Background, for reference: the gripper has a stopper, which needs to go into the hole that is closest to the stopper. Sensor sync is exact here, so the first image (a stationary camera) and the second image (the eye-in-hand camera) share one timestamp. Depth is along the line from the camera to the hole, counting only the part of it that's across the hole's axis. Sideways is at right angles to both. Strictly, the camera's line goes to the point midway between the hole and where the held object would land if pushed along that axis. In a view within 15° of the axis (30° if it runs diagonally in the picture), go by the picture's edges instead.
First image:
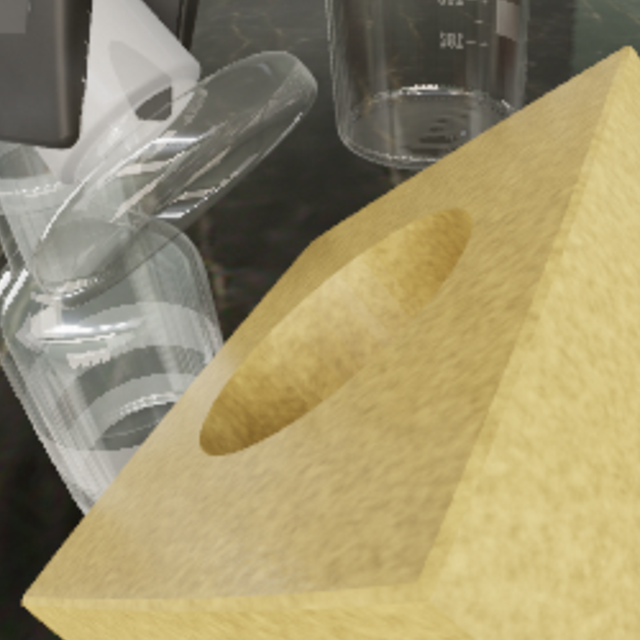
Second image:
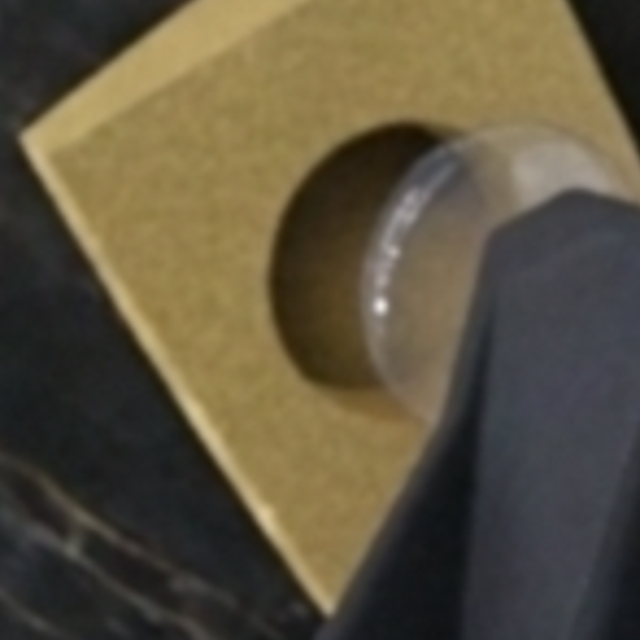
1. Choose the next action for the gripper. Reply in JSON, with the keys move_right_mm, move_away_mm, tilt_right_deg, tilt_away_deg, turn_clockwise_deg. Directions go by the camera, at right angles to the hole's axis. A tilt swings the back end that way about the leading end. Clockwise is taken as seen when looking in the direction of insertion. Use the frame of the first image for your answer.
{"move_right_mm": 2.5, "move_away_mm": -2.3, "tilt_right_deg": 0, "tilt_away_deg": -6, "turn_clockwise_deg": 0}
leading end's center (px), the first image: (193, 203)
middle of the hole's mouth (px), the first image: (328, 323)
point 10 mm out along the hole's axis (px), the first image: (270, 257)
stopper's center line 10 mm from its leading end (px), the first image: (138, 135)
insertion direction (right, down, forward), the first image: [0.61, 0.75, 0.26]
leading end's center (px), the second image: (500, 282)
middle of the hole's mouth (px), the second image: (413, 273)
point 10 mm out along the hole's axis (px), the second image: (444, 286)
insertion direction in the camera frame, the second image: [-0.50, -0.09, 0.86]
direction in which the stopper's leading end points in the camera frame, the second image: [-0.59, -0.11, 0.80]
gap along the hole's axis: 20 mm
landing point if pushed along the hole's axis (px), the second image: (433, 257)
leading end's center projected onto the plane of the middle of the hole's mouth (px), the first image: (309, 335)
